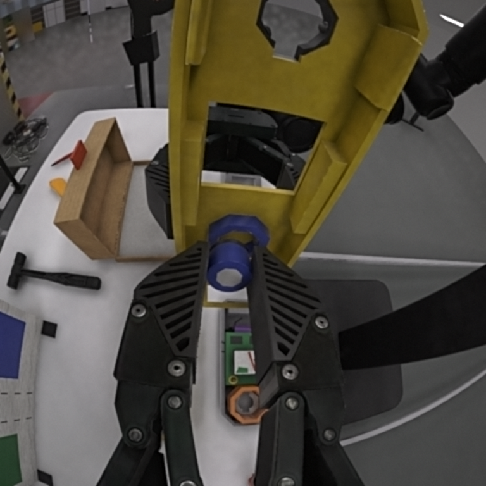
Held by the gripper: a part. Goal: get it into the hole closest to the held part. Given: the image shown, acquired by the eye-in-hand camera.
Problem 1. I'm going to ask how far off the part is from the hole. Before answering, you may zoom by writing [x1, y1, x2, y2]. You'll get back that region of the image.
[180, 200, 300, 320]
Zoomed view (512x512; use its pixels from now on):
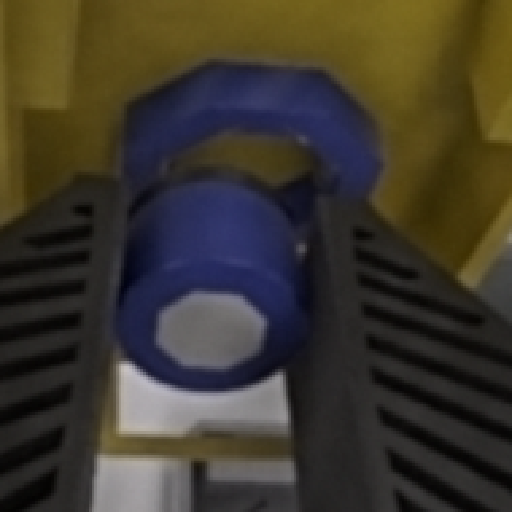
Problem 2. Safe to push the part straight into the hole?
No. Tilt the part's back end 19 degrees further from the camera, pivoting on its leading end. Shift the part 5 mm to the right and 8 mm further from the camera. Then push it straight in.
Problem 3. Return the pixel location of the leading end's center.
(209, 223)
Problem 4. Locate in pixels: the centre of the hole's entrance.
(246, 189)
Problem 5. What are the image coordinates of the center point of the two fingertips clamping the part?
(209, 276)
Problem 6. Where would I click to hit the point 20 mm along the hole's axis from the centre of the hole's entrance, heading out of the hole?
(253, 317)
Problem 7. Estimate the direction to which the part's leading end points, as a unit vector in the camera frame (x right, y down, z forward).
[-0.05, -0.60, 0.80]
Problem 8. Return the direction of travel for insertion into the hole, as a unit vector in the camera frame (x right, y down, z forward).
[-0.05, -0.83, 0.56]
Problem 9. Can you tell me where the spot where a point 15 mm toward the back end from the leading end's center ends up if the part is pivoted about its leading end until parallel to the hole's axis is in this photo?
(212, 329)
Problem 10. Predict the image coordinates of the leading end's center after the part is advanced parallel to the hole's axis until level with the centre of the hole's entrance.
(207, 157)
